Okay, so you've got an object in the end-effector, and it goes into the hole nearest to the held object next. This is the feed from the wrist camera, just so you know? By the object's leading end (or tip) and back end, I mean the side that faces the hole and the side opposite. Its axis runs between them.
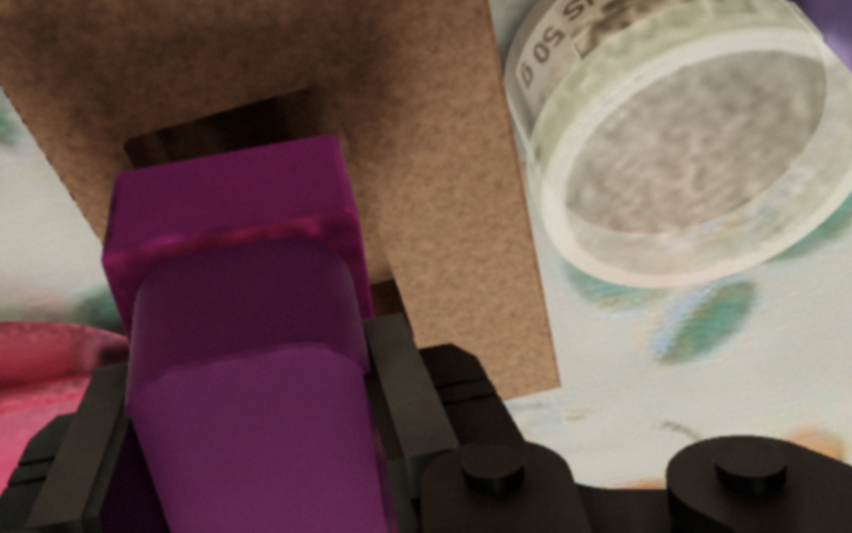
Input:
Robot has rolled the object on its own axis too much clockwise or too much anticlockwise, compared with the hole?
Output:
clockwise

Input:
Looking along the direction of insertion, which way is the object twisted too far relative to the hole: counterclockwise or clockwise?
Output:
clockwise

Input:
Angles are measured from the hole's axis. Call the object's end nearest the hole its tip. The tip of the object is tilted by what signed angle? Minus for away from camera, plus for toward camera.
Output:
-10°

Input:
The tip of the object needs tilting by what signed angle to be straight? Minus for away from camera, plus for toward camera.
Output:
+10°

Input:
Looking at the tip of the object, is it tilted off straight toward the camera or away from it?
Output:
Away

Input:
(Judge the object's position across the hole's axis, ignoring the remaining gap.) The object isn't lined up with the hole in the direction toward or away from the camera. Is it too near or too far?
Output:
Too near

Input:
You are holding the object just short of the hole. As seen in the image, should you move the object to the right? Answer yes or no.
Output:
Yes

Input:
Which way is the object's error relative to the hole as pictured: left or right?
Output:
Left

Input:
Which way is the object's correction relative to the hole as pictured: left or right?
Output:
Right
